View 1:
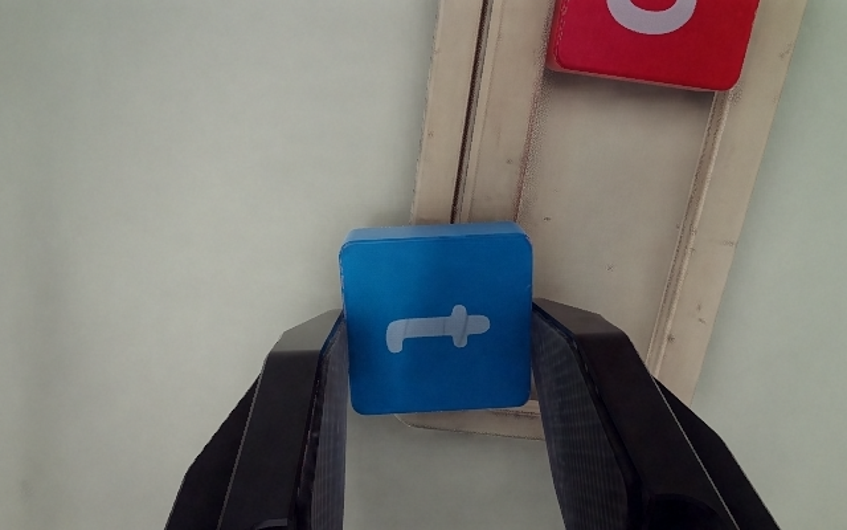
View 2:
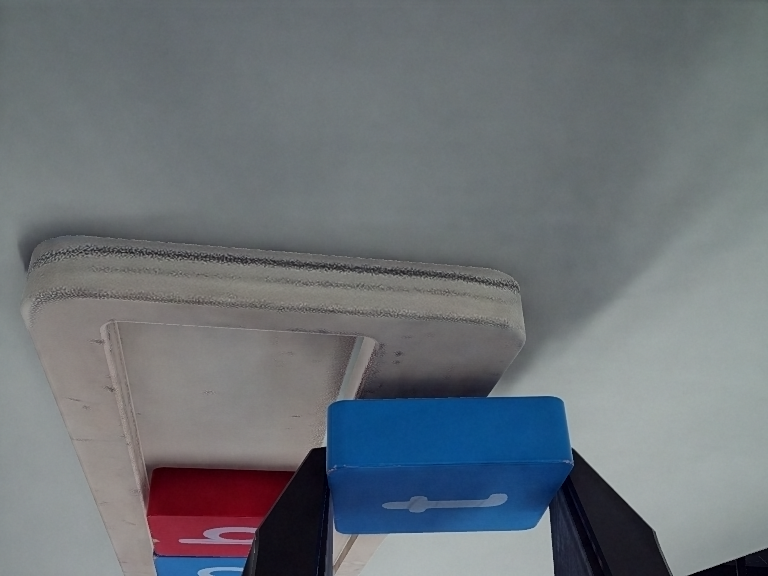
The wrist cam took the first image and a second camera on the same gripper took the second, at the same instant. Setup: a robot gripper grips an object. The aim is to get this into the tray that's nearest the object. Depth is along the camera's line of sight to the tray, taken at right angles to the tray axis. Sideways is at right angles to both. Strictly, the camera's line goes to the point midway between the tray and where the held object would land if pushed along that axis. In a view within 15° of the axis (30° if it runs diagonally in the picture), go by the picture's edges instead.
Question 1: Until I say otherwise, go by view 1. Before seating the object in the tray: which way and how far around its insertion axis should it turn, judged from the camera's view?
clockwise 10°

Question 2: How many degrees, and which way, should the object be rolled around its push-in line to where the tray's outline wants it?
10° clockwise.

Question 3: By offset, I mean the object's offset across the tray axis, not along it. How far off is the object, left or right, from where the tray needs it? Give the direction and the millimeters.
31 mm left

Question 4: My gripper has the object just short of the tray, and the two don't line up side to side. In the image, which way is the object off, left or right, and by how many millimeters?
Left, 31 mm
